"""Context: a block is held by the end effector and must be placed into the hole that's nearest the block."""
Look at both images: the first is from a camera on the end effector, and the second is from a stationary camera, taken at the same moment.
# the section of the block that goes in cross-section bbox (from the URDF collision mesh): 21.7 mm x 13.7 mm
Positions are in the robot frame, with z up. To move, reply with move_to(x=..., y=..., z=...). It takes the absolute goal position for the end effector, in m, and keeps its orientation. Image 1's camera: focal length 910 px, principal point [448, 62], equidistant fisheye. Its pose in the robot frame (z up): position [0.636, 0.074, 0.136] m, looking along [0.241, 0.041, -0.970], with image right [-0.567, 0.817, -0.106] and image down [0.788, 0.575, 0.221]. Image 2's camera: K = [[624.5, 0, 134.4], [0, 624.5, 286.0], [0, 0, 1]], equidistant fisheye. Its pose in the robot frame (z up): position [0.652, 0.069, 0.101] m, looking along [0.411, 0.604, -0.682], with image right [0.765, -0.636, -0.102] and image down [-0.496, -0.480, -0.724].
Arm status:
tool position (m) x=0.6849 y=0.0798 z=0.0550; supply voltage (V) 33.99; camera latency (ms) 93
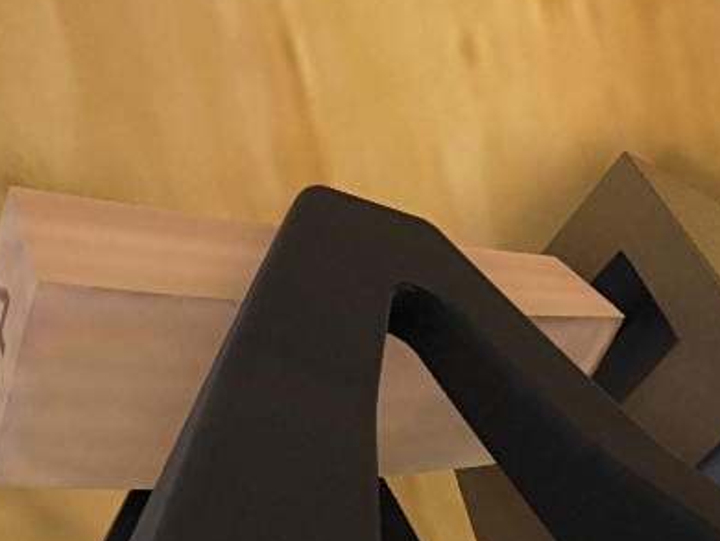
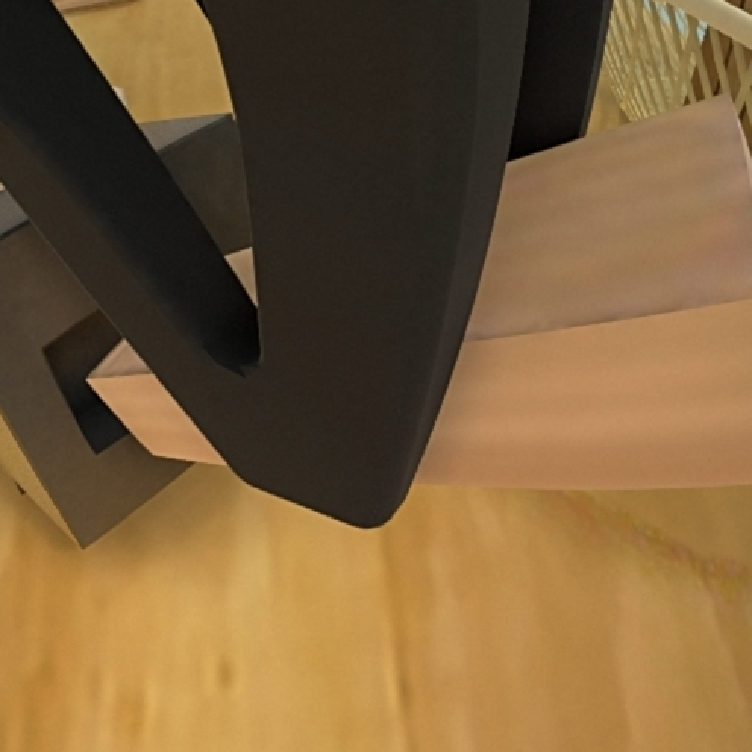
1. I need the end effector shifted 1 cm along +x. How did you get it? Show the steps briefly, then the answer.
Now at x=0.6849 y=0.0798 z=0.0550
Move by x=0.0100 y=0.0000 z=0.0000
x: 0.6849 + 0.0100 = 0.6949
y: 0.0798 + 0.0000 = 0.0798
z: 0.0550 + 0.0000 = 0.0550
=> move_to(x=0.6949, y=0.0798, z=0.0550)

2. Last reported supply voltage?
33.99 V
